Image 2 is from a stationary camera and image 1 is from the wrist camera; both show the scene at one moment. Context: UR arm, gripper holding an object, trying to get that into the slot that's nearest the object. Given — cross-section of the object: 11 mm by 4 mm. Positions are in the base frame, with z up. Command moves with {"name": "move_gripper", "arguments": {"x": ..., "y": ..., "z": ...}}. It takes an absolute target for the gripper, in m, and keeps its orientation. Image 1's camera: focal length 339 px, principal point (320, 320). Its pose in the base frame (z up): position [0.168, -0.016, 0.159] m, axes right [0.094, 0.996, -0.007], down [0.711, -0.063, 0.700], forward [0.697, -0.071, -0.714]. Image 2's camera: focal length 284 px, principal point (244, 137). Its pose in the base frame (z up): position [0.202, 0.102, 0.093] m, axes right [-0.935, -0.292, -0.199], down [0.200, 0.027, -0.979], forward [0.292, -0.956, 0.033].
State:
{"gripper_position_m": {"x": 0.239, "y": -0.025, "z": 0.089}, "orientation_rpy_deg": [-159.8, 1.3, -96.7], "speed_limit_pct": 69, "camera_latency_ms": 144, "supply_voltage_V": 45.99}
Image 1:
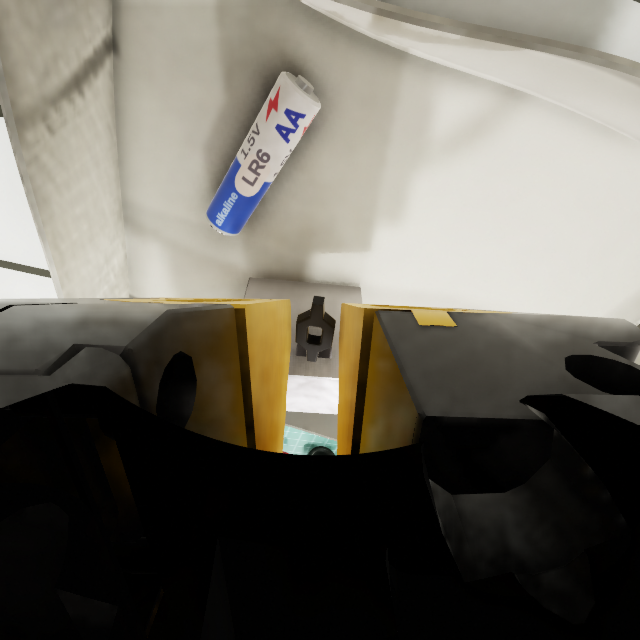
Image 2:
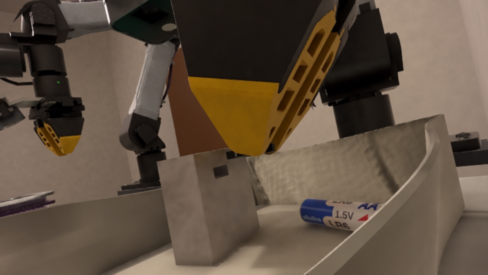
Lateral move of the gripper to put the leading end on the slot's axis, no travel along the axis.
{"name": "move_gripper", "arguments": {"x": 0.239, "y": -0.024, "z": 0.082}}
